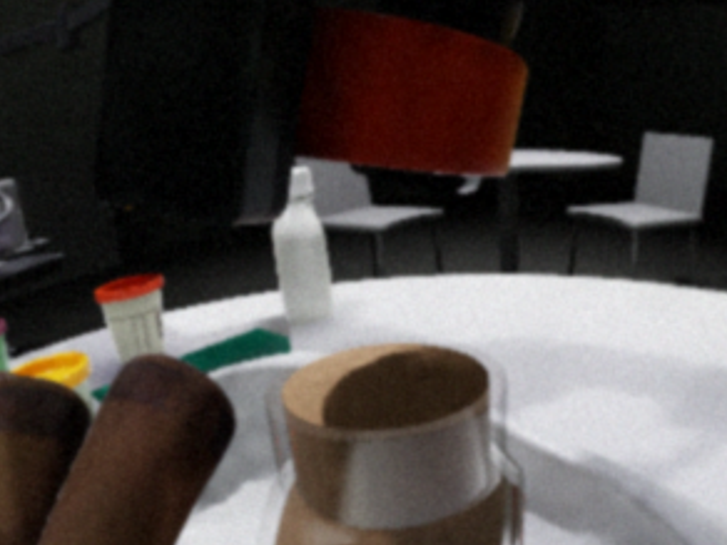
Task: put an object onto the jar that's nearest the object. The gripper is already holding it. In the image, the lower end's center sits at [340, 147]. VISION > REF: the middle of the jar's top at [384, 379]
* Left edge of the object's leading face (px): [174, 132]
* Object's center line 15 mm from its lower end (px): [359, 35]
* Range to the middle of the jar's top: 9.8 cm
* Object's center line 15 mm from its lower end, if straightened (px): [334, 34]
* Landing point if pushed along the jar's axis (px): [362, 397]
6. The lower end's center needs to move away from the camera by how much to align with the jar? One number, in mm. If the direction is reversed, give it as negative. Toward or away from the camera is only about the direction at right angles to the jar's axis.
6
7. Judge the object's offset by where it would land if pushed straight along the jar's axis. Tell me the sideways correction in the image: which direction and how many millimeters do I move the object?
Right, 4 mm
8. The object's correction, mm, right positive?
4 mm
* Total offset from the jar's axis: 7 mm
